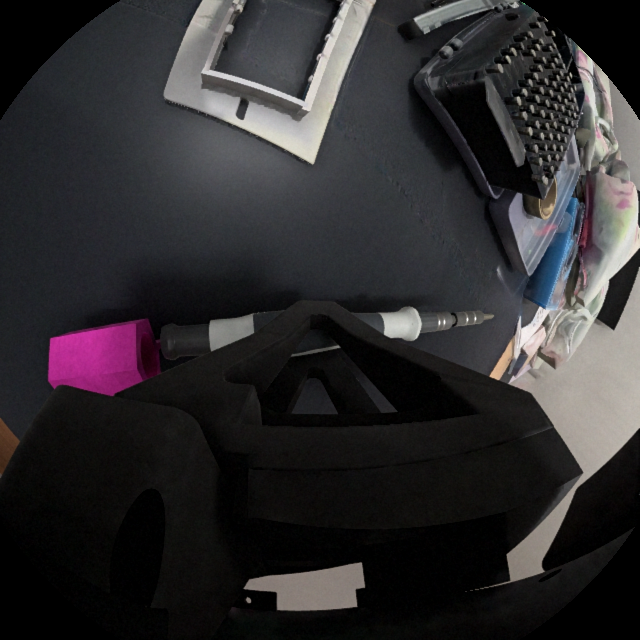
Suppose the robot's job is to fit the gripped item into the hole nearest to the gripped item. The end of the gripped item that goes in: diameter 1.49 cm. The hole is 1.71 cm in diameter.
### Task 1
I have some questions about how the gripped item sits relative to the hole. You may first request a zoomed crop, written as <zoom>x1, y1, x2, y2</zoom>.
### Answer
<zoom>110, 270, 250, 410</zoom>
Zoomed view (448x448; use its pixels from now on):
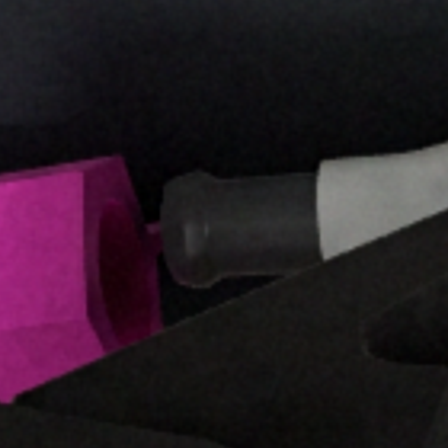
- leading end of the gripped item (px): [177, 230]
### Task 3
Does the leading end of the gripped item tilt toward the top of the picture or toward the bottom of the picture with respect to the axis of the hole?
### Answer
up
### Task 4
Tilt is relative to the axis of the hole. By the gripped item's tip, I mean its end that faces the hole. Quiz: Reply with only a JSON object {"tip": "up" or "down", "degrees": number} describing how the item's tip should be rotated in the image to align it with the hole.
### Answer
{"tip": "down", "degrees": 5}
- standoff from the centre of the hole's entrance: 4.9 mm
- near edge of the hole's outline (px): [100, 284]
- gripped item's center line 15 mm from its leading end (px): [298, 222]
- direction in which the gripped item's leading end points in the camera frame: [-0.96, 0.07, -0.26]
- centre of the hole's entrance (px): [125, 279]
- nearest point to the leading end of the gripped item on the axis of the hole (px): [166, 272]
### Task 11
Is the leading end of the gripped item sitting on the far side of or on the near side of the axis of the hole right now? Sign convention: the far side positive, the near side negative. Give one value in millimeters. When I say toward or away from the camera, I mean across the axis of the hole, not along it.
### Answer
7.6
